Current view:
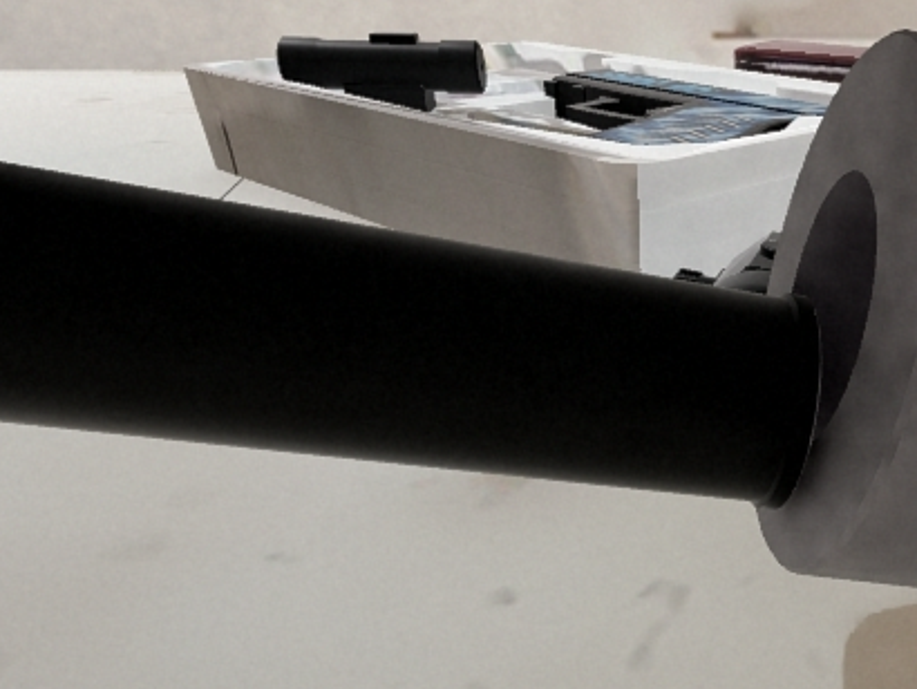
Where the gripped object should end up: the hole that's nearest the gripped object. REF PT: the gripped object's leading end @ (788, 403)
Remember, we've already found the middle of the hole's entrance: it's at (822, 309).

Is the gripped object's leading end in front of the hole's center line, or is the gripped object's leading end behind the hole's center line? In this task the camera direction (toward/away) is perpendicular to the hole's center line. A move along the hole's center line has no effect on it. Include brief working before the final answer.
Leading end at (788, 403), hole at (822, 309)
Gap along the axis ≈ 0.8 mm
Pushed straight in, it lands at (795, 404)
Its miss has a component of 9.3 px away from the viewer
Scale that way ≈ 2.67 px/mm
Offset = 9.3 / 2.67 = 3.5 mm
Answer: Behind
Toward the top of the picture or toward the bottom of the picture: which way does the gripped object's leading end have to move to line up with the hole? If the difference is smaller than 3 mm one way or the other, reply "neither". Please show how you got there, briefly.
Leading end at (788, 403), hole at (822, 309)
Gap along the axis ≈ 0.8 mm
Pushed straight in, it lands at (795, 404)
Its miss has a component of 98.4 px toward the bottom of the picture
Scale that way ≈ 9.51 px/mm
Offset = 98.4 / 9.51 = 10.3 mm
Answer: Up
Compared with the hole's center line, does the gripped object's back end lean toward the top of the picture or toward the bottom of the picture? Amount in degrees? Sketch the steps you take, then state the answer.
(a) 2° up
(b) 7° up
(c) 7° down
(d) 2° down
Leading end at (788, 403)
50 mm back along its center line: (269, 330)
If it were straight, that would be at (269, 313)
The difference has a component of 17.4 px toward the bottom of the picture
At about 10.9 px/mm, that's 17.4 / 10.9 = 1.6 mm
Its back end leans asin(1.6 / 50) = 2° that way, so its leading end points toward the top of the picture
Answer: d
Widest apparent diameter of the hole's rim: 278 px
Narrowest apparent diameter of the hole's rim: 79 px
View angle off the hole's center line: 73°
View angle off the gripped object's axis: 75°
